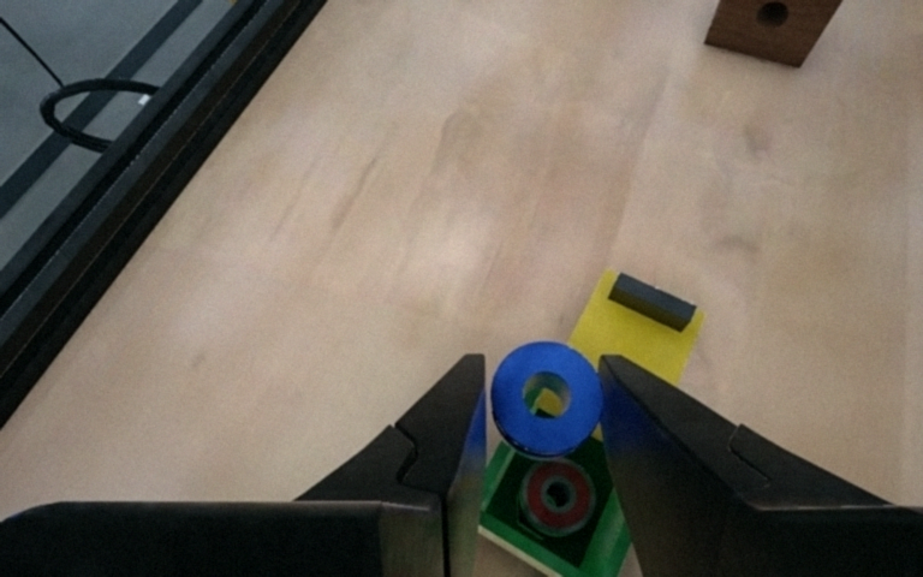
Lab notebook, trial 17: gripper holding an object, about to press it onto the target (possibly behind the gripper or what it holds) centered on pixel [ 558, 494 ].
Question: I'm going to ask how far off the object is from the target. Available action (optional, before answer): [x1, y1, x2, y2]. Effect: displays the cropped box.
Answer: [410, 287, 700, 577]
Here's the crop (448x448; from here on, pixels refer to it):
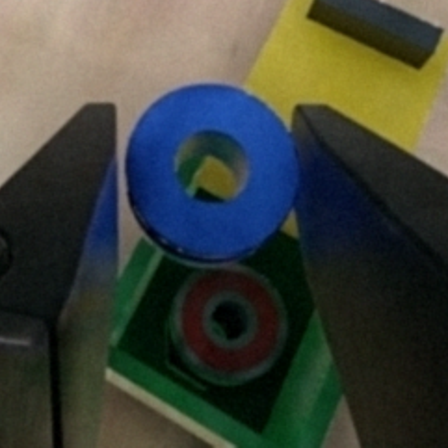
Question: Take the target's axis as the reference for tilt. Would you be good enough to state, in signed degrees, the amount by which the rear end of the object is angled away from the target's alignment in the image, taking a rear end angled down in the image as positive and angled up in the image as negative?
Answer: +5°
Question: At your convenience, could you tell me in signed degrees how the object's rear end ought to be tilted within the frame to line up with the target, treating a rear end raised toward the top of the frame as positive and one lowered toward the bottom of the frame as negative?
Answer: +5°
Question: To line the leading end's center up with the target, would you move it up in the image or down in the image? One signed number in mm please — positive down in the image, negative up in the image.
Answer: 12
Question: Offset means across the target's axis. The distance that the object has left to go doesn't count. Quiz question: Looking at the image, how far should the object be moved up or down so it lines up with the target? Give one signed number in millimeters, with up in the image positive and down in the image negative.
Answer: -12 mm
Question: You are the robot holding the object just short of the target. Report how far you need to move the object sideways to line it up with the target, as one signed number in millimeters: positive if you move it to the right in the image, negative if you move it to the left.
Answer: +7 mm
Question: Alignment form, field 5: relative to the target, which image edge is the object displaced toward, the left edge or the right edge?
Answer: Left edge
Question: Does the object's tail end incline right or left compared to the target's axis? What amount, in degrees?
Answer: Left, 2 degrees
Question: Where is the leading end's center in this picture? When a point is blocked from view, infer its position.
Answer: [203, 187]
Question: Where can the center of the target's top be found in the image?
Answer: [229, 320]
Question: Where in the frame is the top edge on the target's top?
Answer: [225, 260]
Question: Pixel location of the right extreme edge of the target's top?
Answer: [288, 319]
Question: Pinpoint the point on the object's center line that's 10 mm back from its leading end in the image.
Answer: [209, 172]
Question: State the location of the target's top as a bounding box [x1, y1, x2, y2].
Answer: [171, 260, 288, 383]
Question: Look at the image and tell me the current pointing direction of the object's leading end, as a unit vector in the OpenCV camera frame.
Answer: [0.06, 0.38, 0.92]
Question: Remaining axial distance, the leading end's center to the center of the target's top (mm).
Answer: Can't tell exactly from nearly end-on: probably 32 to 48 mm. A side view would settle it.
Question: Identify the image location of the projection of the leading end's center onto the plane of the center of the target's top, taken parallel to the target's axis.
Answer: [180, 246]
